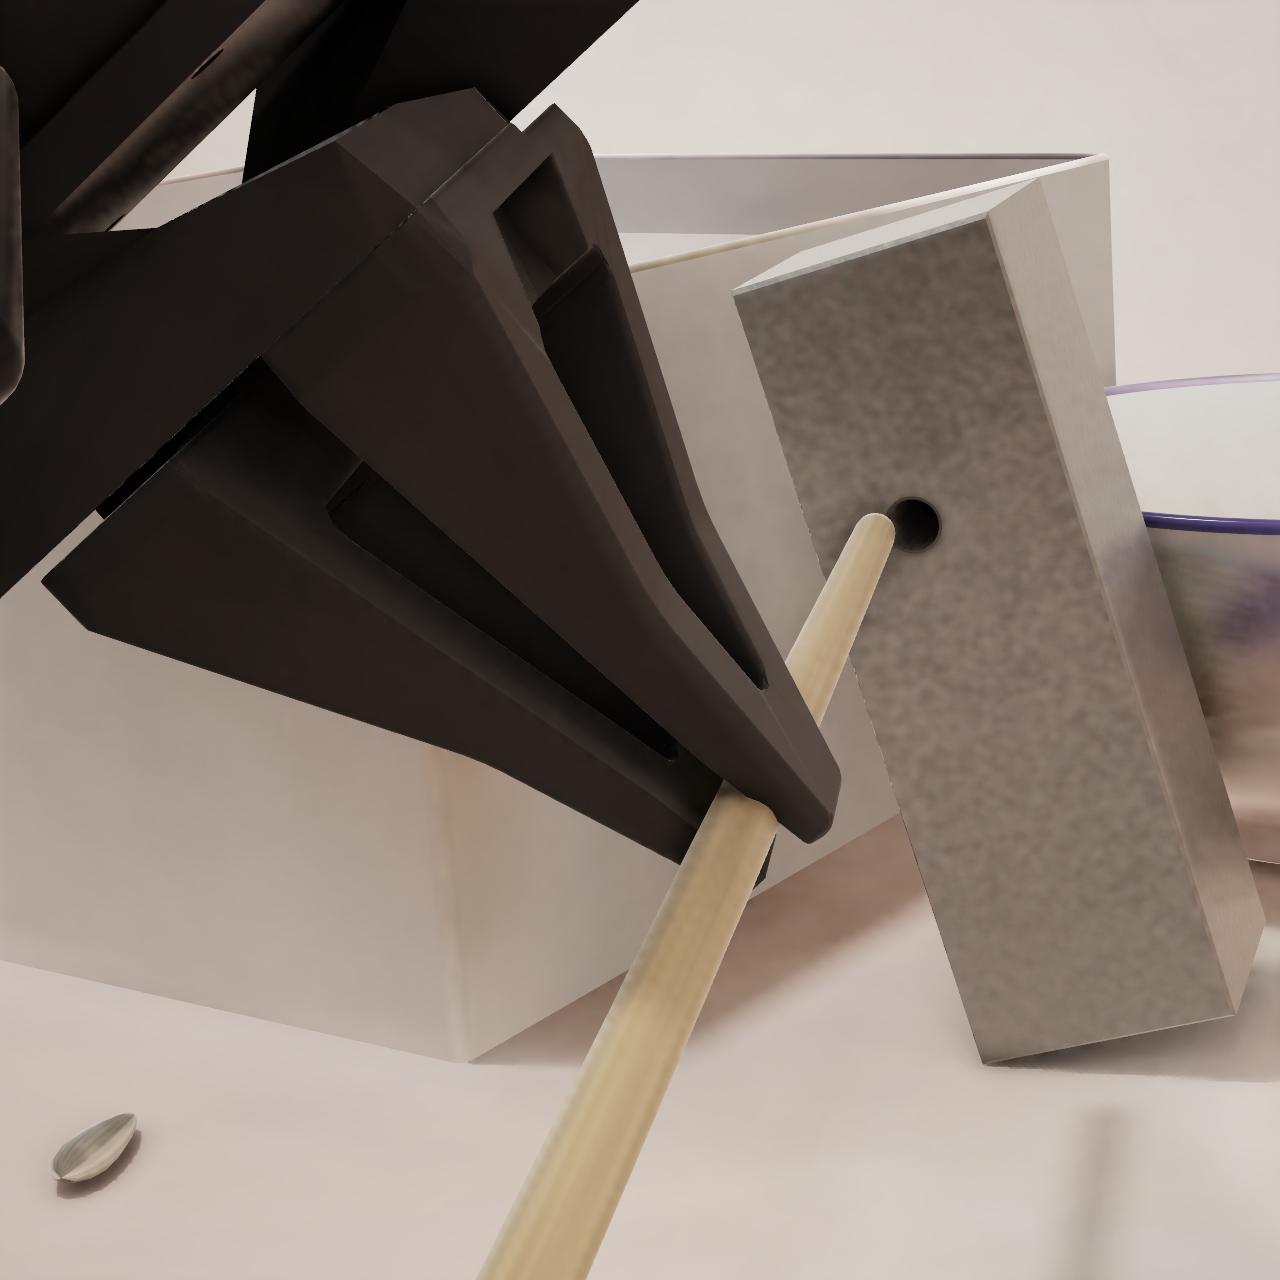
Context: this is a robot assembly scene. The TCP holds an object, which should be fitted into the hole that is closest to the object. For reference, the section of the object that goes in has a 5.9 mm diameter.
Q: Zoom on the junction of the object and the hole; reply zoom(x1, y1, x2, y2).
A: zoom(790, 430, 1000, 640)
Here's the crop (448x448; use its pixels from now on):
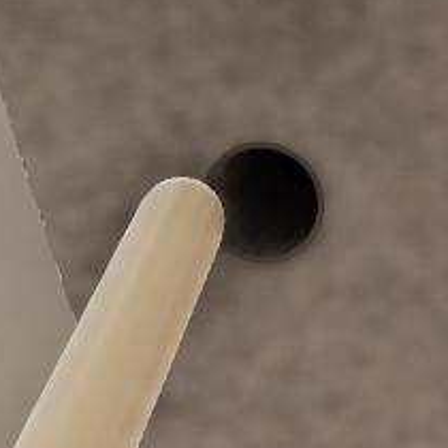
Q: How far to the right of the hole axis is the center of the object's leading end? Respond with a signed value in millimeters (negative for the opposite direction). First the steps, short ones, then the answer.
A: Leading end at (184, 213), hole at (262, 202)
Gap along the axis ≈ 12.1 mm
Pushed straight in, it lands at (227, 171)
Its miss has a component of 36.5 px to the left
Scale that way ≈ 14.78 px/mm
Offset = 36.5 / 14.78 = 2.5 mm
Answer: -2.5
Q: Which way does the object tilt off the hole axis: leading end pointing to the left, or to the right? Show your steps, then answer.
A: Leading end at (184, 213)
30 mm back along its center line: (124, 345)
If it were straight, that would be at (67, 329)
The difference has a component of 56.7 px to the right
At about 16.21 px/mm, that's 56.7 / 16.21 = 3.5 mm
Its back end leans asin(3.5 / 30) = 7° that way, so its leading end points to the left
Answer: left
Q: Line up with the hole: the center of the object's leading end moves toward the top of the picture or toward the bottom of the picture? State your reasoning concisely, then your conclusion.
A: Leading end at (184, 213), hole at (262, 202)
Gap along the axis ≈ 12.1 mm
Pushed straight in, it lands at (227, 171)
Its miss has a component of 28.7 px toward the top of the picture
Scale that way ≈ 14.65 px/mm
Offset = 28.7 / 14.65 = 2.0 mm
Answer: down
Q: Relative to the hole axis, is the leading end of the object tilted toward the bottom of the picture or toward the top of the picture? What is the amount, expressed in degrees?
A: 1° up
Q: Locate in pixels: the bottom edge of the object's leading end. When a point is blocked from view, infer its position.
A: (183, 254)
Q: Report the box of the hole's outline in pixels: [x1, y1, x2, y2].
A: [208, 148, 318, 257]
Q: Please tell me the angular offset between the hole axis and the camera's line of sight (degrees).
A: 19
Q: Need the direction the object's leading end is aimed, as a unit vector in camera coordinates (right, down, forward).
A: [0.20, -0.30, 0.93]
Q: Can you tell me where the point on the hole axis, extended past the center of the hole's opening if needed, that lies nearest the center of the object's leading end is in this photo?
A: (221, 245)
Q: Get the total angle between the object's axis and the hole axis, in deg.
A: 7
